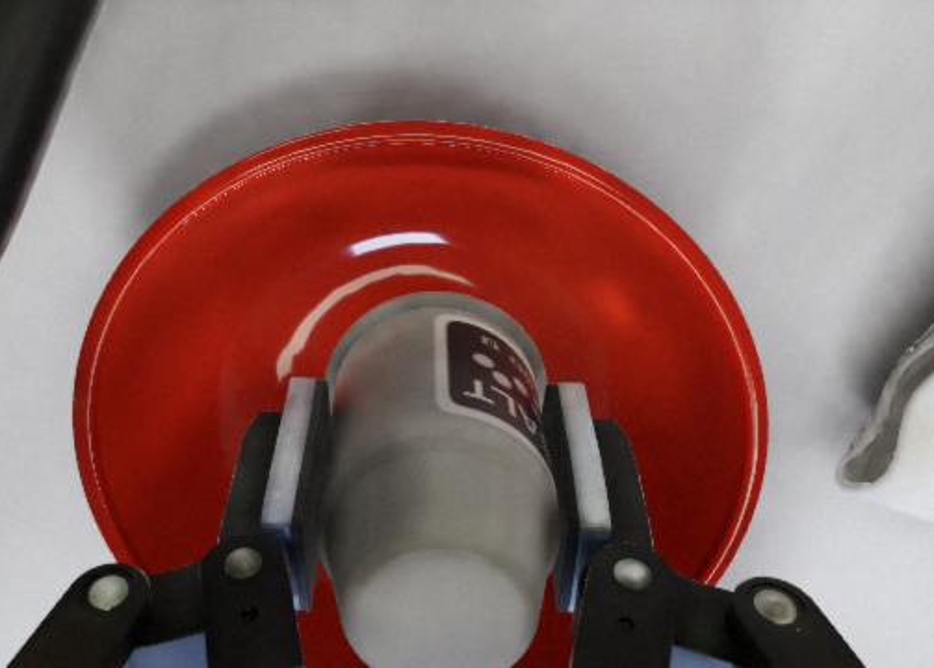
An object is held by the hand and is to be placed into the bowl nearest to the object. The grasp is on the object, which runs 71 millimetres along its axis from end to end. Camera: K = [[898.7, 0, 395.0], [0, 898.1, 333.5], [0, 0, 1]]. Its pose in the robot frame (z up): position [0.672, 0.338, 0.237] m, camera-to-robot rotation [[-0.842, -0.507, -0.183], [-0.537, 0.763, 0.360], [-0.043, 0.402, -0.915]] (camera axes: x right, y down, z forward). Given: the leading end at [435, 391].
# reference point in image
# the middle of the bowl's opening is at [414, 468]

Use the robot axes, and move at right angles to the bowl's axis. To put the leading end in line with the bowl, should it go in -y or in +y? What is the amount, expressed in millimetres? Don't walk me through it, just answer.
24.4 mm +y
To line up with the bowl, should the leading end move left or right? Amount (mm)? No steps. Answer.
4.1 mm left
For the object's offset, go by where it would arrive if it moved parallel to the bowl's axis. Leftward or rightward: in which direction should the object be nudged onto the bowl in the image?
Leftward
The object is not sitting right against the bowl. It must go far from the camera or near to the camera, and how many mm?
Far from the camera, by 26.2 mm.
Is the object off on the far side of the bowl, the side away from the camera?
No
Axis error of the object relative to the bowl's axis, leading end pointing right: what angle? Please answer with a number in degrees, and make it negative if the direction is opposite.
-1
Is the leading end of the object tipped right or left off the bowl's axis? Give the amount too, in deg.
1° left
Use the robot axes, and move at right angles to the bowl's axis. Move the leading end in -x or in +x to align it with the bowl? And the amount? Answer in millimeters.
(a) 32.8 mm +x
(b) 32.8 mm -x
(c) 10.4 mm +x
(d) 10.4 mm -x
d
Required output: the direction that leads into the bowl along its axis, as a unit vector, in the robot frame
[0.00, 0.00, -1.00]
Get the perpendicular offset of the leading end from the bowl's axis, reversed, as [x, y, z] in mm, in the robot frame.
[-10.4, 24.4, 0.0]
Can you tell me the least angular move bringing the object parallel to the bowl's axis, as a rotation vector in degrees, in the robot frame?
[-1, 0, 0]
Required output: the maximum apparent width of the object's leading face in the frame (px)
219
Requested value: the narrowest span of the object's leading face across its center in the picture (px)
195
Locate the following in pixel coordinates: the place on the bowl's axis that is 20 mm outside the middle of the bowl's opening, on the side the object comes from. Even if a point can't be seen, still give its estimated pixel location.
[412, 518]
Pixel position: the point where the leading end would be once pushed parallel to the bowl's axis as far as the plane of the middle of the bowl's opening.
[435, 368]
